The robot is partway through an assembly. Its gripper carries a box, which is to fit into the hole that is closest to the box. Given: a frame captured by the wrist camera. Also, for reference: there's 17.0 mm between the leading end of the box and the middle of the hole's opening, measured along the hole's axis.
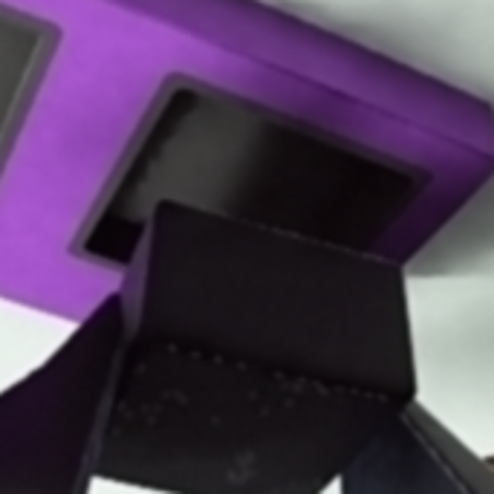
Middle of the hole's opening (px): [240, 217]
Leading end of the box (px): [238, 309]
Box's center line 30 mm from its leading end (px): [232, 441]
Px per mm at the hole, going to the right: 5.0
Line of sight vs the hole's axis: 48.7 deg
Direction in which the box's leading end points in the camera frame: [0.08, -0.64, 0.77]
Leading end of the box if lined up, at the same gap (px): [236, 284]
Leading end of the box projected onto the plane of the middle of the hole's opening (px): [241, 243]
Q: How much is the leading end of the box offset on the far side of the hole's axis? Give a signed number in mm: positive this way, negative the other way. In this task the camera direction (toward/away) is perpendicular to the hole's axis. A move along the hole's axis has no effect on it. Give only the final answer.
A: +8
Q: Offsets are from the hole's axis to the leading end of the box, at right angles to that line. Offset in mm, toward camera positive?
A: -8 mm
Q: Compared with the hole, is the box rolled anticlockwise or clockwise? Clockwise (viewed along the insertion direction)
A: Anticlockwise
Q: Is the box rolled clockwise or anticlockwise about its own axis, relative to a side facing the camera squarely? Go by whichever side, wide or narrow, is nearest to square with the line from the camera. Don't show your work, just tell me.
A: Clockwise
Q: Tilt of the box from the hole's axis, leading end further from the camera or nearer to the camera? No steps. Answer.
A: Further
